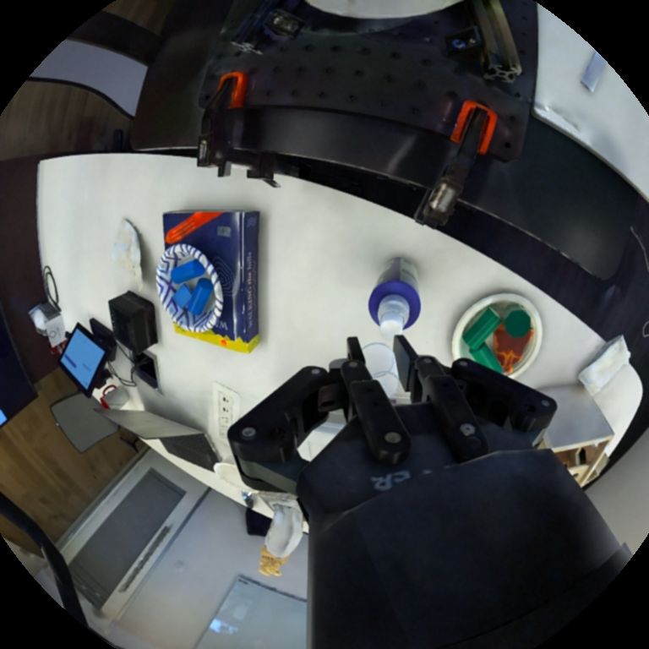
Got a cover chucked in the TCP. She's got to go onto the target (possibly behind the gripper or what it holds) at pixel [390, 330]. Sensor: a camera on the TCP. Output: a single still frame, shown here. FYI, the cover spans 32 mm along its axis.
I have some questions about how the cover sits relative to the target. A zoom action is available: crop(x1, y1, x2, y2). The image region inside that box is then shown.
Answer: crop(330, 300, 440, 410)
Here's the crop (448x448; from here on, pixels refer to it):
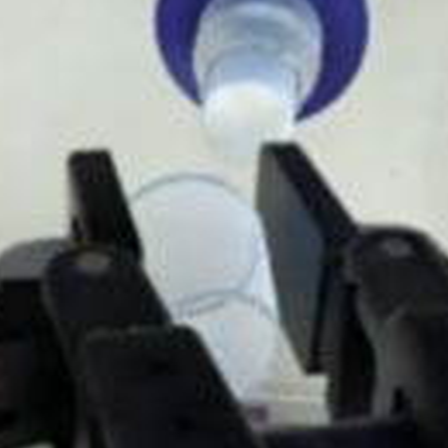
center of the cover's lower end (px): (183, 247)
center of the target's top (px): (245, 125)
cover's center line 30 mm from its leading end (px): (214, 346)
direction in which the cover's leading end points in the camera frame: [0.03, -0.33, 0.94]
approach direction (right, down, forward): [0.29, -0.41, 0.87]
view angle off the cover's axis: 28°
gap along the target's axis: 36.2 mm
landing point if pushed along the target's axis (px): (208, 146)
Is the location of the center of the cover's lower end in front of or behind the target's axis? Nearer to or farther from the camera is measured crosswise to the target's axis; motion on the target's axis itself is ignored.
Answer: behind
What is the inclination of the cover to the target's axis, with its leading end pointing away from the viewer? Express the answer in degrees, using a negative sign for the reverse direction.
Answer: 7
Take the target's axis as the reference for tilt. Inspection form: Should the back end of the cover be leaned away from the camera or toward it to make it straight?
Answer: The back end should be leaned 7° away from the camera.
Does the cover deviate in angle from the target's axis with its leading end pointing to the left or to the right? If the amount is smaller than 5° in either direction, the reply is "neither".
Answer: left
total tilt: 16°
